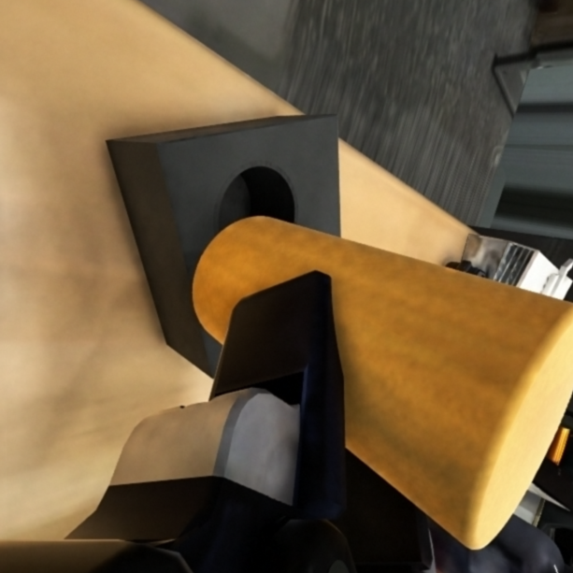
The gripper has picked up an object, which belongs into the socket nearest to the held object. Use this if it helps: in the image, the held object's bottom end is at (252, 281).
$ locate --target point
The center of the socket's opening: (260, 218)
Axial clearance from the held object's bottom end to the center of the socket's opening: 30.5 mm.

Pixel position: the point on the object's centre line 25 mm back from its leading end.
(310, 312)
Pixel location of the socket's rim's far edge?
(292, 230)
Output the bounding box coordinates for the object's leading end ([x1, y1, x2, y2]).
[191, 215, 302, 341]
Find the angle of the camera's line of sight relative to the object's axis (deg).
38.9
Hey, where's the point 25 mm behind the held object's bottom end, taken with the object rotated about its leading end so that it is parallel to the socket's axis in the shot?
(319, 308)
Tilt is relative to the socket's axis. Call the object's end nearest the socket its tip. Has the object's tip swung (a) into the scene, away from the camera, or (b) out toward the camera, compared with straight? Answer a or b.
a
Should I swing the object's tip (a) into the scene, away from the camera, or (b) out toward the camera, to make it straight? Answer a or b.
b
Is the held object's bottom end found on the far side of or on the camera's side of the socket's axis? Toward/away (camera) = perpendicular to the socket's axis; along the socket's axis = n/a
camera's side
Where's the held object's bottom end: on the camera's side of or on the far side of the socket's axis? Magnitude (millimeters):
23 mm to the camera's side
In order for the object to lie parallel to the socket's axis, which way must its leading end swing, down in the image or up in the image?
down
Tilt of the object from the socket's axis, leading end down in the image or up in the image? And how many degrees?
2.9 degrees up
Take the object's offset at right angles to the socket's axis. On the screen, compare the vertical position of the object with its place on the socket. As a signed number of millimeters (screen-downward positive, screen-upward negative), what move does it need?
-20 mm
